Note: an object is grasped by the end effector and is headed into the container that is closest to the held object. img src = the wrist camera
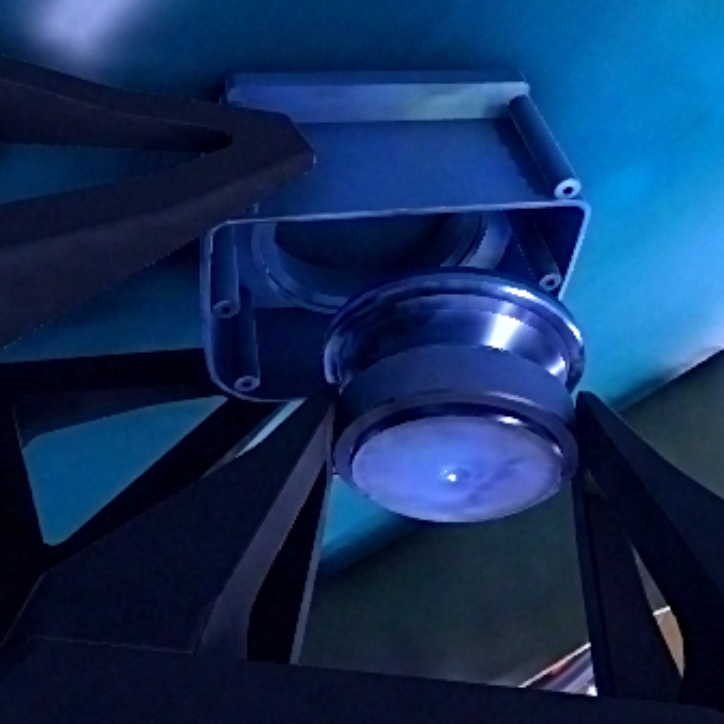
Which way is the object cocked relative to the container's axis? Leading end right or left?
right
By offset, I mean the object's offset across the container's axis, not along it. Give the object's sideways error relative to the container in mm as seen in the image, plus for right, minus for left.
+9.4 mm
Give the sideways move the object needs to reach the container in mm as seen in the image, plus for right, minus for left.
-9.4 mm
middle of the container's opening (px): [393, 310]
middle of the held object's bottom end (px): [451, 352]
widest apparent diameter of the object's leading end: 256 px
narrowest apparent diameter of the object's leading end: 155 px
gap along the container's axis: 12.9 mm
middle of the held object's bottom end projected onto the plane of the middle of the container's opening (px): [436, 303]
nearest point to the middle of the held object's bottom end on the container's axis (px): [406, 360]
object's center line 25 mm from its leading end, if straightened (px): [488, 464]
